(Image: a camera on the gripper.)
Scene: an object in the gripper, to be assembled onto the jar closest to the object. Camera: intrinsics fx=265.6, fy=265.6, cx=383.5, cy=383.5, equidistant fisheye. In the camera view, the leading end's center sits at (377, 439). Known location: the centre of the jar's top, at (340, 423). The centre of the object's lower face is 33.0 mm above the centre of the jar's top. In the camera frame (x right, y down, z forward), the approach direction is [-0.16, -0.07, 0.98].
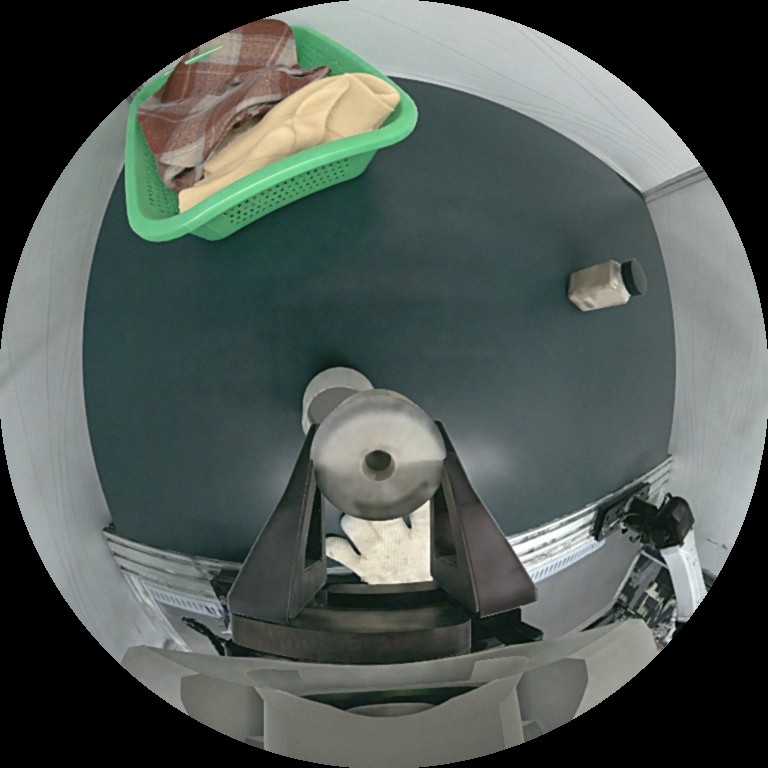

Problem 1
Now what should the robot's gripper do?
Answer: Swing the object's back end 7° right, pivoting on its leading end. Shift the object 18.3 mm left and 1.5 mm up in the image. Then guide it straight on.
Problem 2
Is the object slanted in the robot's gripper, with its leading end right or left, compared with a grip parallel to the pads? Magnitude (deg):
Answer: 1° right
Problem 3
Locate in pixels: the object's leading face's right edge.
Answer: (427, 438)
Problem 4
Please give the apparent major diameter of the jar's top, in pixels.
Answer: 77
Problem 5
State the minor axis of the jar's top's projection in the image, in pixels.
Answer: 74
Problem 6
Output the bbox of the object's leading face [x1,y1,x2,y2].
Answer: [327, 388, 427, 485]
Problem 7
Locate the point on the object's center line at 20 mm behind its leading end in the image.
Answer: (377, 452)
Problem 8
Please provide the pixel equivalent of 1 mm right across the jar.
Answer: 1.7
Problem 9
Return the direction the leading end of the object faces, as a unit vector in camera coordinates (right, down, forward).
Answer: [-0.03, -0.06, 1.00]
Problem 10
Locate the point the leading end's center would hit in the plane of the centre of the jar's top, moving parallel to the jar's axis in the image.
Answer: (370, 424)
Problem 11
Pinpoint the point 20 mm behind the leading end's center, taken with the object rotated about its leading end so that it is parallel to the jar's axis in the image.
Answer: (384, 452)
